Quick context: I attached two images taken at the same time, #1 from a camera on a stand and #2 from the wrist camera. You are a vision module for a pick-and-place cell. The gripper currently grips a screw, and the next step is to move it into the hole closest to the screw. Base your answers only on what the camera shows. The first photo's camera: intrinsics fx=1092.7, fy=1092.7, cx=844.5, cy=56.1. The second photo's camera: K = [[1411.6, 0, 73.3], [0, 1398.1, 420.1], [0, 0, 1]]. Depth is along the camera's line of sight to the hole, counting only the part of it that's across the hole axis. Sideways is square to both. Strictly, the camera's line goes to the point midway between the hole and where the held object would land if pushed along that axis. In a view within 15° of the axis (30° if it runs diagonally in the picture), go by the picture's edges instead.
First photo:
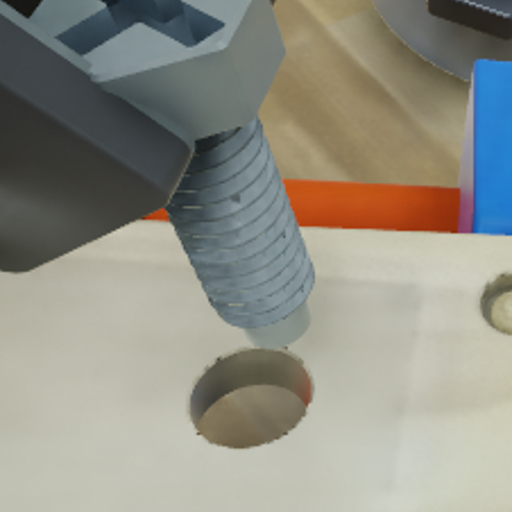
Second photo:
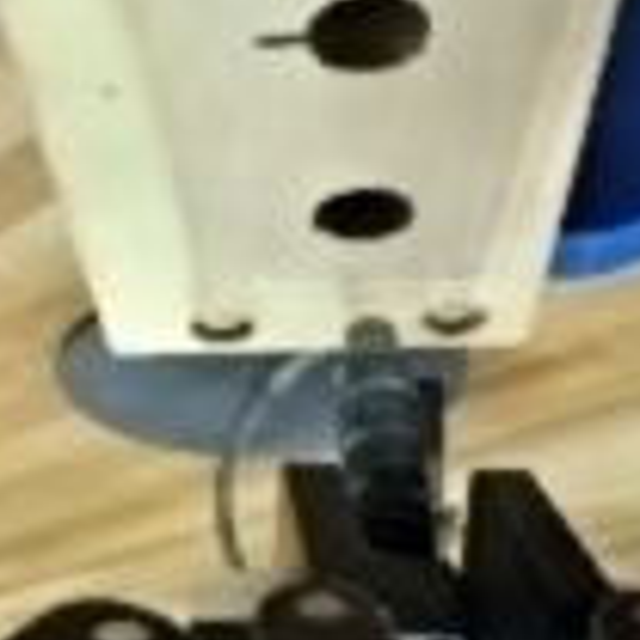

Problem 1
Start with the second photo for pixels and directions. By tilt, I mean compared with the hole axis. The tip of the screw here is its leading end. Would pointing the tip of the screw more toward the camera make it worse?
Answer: No
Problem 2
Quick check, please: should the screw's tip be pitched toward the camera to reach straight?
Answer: Yes
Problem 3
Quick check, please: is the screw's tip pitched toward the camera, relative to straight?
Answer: No
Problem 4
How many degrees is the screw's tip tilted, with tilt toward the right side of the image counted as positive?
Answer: -3°
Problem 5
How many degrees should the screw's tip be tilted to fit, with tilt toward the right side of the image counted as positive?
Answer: 3°
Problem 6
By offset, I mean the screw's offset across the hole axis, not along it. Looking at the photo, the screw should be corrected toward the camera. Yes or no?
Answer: Yes
